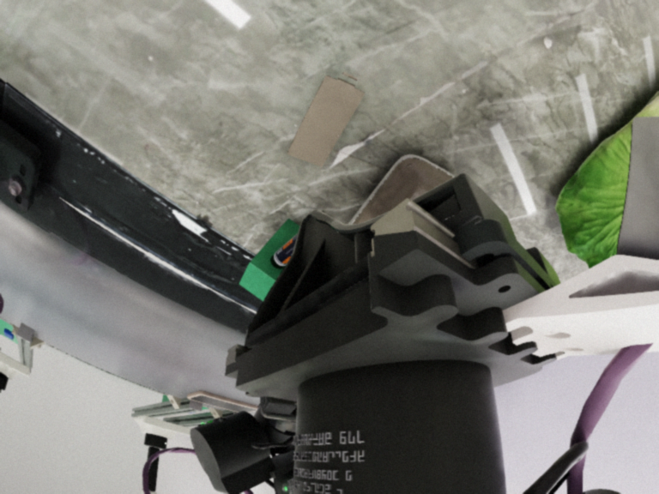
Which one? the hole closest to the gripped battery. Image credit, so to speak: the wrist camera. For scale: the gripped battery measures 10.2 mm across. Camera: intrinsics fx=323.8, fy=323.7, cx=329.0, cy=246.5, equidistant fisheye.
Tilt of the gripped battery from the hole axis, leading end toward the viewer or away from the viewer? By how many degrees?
3.2° away

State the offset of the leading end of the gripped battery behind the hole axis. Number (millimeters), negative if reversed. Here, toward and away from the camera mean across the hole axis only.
0.5

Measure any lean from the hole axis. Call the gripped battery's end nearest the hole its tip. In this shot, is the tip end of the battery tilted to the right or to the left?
It's tilted to the left.

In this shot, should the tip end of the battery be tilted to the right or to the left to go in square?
It should be tilted to the right.

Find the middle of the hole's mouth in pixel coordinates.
(278, 261)

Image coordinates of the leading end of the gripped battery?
(280, 258)

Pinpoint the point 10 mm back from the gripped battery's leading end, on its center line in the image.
(289, 251)

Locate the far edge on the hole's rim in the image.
(281, 256)

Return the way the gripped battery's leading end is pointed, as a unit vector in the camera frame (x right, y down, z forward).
[-0.61, 0.43, 0.66]

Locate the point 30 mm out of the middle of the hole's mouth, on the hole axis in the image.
(297, 231)

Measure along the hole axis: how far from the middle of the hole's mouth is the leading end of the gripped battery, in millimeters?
2.6 mm

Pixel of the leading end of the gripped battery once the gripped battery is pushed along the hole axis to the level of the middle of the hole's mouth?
(279, 261)

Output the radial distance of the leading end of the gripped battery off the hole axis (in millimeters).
0.6
